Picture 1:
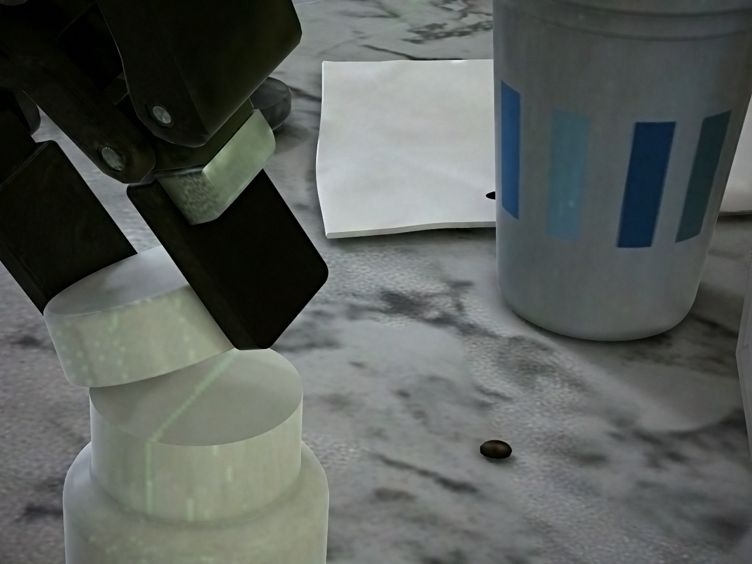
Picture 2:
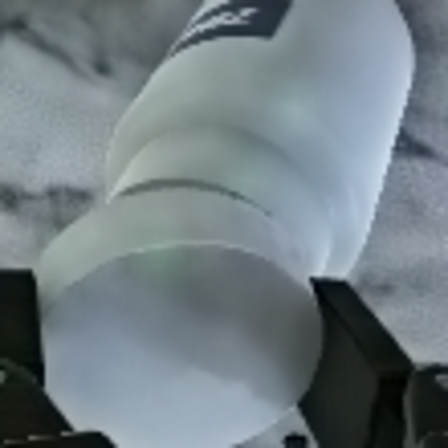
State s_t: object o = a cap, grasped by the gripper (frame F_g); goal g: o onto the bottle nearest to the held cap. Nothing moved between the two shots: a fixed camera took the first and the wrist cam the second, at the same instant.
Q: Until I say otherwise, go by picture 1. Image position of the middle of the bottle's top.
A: [196, 385]

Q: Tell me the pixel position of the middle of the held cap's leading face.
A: [187, 334]

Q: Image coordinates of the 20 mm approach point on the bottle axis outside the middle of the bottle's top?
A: [196, 294]

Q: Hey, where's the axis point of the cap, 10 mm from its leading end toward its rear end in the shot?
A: [169, 285]

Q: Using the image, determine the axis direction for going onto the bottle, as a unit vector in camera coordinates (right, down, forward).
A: [-0.05, 0.87, 0.48]

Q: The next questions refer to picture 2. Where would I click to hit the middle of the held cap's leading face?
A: [167, 306]

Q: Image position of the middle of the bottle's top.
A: [197, 276]

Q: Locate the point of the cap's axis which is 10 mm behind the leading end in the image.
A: [175, 348]

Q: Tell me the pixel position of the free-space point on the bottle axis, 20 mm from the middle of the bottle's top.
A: [160, 351]

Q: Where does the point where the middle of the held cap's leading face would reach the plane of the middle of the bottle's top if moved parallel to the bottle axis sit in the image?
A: [192, 257]

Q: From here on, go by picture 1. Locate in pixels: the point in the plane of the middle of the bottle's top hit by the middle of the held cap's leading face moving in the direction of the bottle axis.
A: [187, 396]

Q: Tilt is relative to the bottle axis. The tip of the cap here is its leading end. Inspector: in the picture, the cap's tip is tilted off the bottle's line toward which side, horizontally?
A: Right

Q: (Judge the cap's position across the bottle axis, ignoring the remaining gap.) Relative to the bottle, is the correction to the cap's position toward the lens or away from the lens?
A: Away from the lens

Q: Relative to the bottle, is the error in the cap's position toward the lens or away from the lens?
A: Toward the lens

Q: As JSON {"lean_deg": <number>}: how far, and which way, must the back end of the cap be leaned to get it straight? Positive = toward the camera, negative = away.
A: {"lean_deg": 17}

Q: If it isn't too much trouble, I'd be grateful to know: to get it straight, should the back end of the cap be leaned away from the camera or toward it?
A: Toward

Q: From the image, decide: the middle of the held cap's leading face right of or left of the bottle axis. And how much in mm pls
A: left, 1.8 mm
